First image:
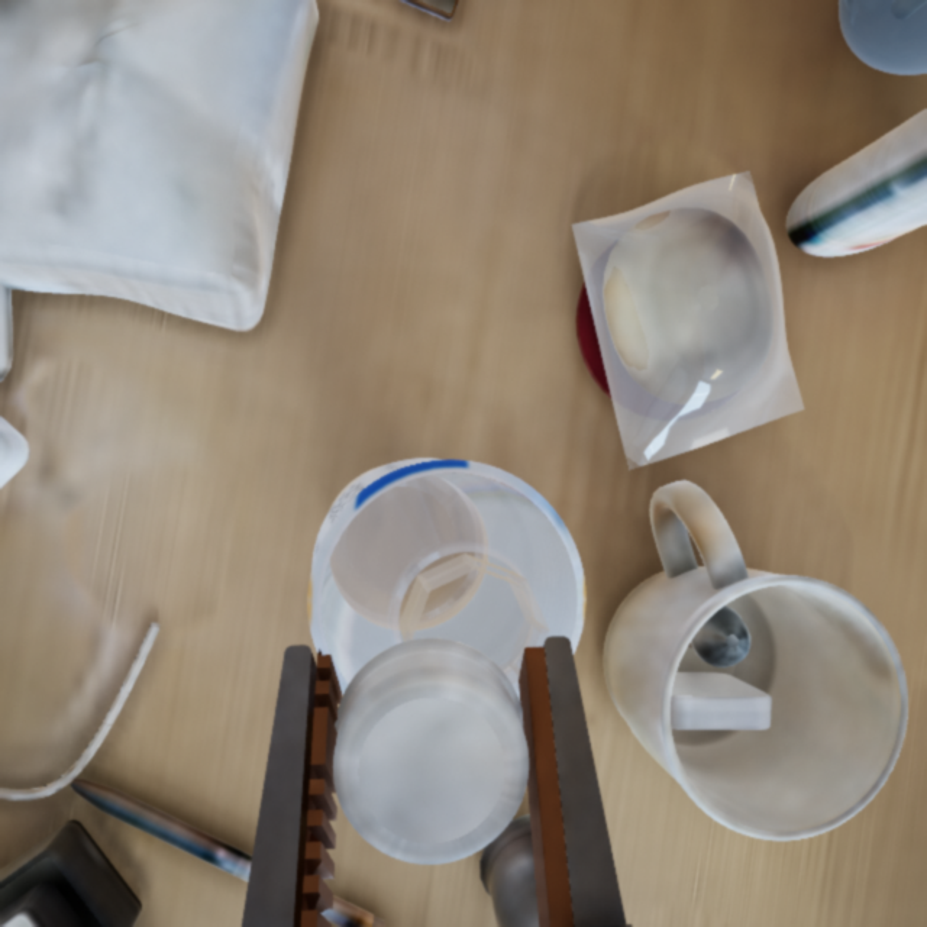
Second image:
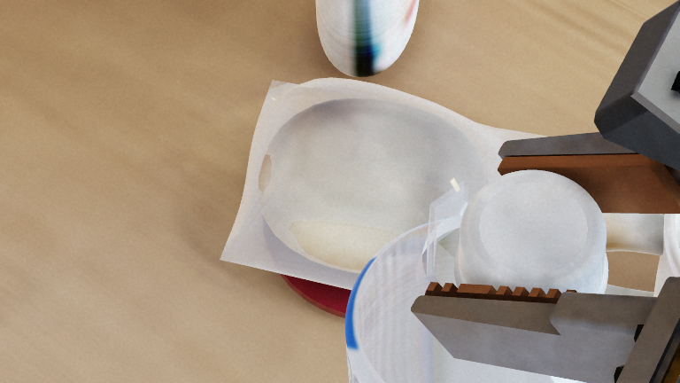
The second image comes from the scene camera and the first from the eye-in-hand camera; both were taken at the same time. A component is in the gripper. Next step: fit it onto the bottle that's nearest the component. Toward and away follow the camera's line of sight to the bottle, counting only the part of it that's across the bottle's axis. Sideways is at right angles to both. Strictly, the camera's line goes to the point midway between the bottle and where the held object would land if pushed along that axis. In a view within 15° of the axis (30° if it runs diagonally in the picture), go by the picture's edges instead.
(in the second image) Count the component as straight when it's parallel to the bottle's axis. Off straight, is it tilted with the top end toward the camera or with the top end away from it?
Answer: Top toward
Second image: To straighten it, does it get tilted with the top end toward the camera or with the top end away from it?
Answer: Top away
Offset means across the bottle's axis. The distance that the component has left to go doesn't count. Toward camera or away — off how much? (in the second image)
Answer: 13.3 mm toward the camera.
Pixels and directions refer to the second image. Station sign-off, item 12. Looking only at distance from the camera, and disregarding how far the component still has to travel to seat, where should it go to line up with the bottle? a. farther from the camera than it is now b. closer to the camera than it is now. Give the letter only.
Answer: a
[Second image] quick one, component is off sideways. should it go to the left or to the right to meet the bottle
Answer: to the left
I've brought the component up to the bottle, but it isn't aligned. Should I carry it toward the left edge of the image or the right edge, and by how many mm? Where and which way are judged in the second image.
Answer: The left edge, 10.0 mm
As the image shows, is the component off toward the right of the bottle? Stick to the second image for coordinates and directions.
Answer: Yes
